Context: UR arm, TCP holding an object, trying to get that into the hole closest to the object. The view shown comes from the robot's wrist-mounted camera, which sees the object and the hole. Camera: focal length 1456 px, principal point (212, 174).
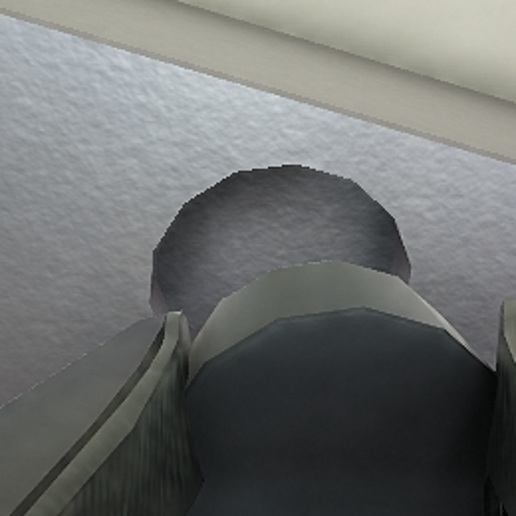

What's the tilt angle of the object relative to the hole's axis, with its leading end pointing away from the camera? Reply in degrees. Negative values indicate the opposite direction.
1
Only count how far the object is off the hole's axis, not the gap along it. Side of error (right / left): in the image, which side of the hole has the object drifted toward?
Right
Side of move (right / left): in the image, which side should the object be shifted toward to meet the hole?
Left
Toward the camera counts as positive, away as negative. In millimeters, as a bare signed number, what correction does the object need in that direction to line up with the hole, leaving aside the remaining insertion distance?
-4.5
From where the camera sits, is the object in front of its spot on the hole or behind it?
in front
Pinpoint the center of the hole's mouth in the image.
(280, 285)
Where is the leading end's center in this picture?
(318, 376)
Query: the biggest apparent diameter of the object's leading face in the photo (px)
275
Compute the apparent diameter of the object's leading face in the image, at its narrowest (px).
235
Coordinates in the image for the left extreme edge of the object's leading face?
(182, 402)
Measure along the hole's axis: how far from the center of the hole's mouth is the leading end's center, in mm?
22.2 mm
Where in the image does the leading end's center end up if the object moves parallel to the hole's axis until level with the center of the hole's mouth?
(288, 234)
